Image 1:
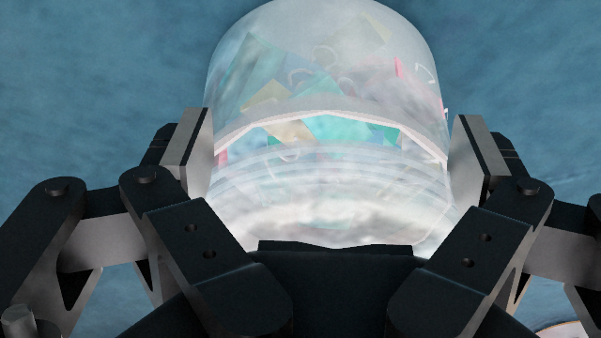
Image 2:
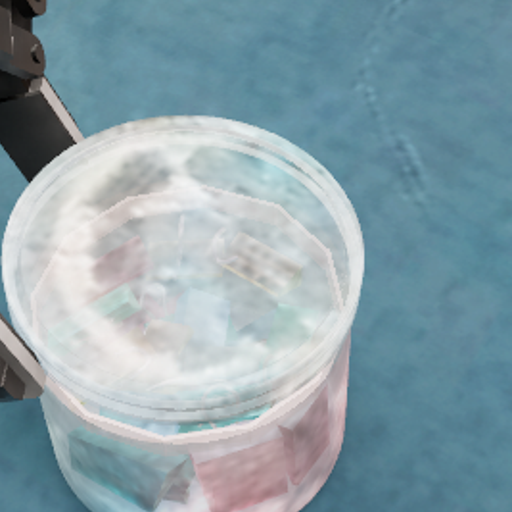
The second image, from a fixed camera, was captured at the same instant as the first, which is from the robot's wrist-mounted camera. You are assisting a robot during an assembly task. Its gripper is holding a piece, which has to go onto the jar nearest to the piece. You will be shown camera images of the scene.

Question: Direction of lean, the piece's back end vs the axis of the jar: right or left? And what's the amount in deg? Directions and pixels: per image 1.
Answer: Left, 1°
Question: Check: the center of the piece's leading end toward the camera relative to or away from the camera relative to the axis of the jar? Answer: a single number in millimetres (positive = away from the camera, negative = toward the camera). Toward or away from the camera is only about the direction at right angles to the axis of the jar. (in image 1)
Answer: -0.4
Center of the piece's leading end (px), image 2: (182, 274)
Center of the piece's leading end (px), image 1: (327, 231)
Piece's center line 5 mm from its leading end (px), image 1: (327, 243)
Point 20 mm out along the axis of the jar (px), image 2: (181, 261)
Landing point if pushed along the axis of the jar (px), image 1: (326, 202)
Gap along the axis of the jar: 12.5 mm
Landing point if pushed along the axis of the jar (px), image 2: (184, 301)
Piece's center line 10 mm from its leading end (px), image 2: (181, 252)
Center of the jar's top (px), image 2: (185, 305)
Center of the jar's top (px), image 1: (322, 203)
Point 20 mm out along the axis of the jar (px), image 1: (323, 250)
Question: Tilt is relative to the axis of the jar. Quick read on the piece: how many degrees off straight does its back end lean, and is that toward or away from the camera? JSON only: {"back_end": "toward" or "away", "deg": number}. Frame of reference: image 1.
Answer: {"back_end": "away", "deg": 3}
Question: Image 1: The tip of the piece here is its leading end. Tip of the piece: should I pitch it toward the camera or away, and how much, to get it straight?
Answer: Away, 3°
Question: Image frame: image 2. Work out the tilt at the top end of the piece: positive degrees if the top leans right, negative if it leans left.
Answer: +3°
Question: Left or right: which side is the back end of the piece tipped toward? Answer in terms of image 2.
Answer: Right
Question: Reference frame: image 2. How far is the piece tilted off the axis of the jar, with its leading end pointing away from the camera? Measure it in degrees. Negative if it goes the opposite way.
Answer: 1
